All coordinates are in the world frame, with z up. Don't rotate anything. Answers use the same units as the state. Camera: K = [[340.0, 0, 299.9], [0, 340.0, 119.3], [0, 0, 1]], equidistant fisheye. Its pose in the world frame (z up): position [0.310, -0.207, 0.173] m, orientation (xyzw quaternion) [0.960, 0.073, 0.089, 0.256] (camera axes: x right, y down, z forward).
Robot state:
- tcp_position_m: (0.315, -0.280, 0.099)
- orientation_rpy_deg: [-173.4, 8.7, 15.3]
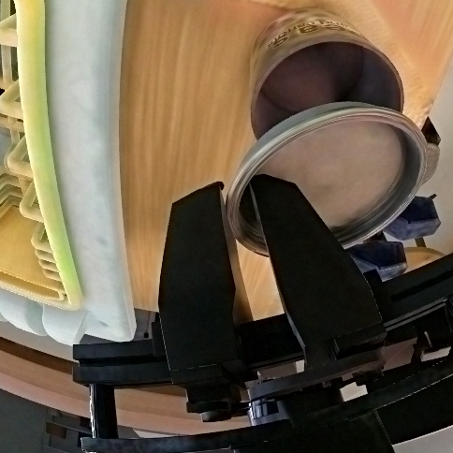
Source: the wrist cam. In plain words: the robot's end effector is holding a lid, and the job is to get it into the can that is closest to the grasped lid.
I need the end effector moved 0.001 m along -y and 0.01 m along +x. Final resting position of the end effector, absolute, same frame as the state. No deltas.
(0.325, -0.281, 0.099)
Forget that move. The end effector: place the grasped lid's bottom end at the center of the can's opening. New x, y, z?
(0.323, -0.274, 0.065)
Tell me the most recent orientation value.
[-173.4, 8.7, 15.3]
